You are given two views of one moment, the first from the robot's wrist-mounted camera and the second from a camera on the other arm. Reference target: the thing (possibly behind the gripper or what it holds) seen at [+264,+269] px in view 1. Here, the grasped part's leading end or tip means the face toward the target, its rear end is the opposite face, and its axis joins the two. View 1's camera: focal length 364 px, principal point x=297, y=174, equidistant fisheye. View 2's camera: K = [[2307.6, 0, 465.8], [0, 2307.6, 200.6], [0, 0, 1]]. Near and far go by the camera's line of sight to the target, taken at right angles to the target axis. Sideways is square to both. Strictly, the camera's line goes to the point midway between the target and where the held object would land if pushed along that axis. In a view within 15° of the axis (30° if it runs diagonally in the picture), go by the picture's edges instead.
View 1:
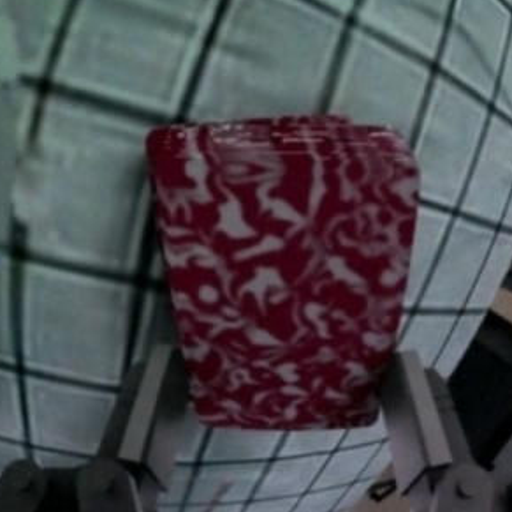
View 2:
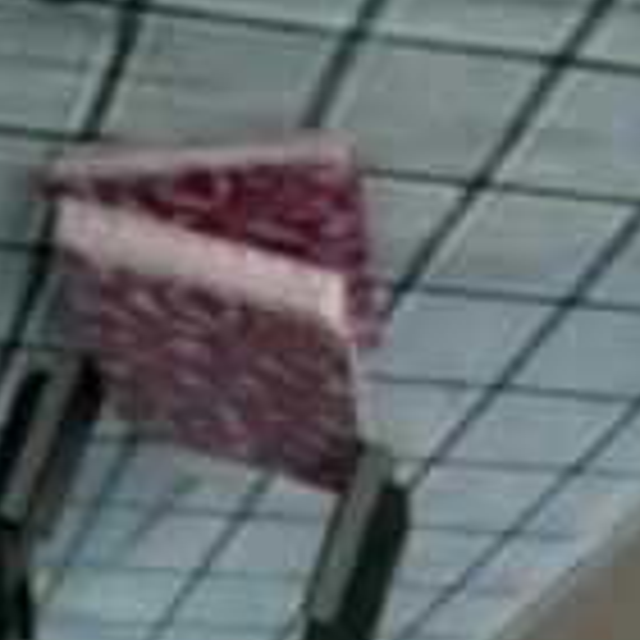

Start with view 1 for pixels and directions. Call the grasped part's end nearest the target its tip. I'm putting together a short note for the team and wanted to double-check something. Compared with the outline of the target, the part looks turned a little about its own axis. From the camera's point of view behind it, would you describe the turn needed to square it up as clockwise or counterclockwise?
Counterclockwise

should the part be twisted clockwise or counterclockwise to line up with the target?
counterclockwise

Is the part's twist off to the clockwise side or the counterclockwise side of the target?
clockwise

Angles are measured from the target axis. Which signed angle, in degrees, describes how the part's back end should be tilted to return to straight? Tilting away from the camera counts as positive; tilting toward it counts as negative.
+11°

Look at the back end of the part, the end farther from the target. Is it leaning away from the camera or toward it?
Toward it

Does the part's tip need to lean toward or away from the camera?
It needs to lean toward the camera.

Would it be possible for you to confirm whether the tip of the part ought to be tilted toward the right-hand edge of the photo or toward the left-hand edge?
It ought to be tilted toward the left-hand edge.

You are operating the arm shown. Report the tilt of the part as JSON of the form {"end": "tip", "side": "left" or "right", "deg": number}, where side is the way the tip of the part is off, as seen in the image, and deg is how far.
{"end": "tip", "side": "right", "deg": 18}
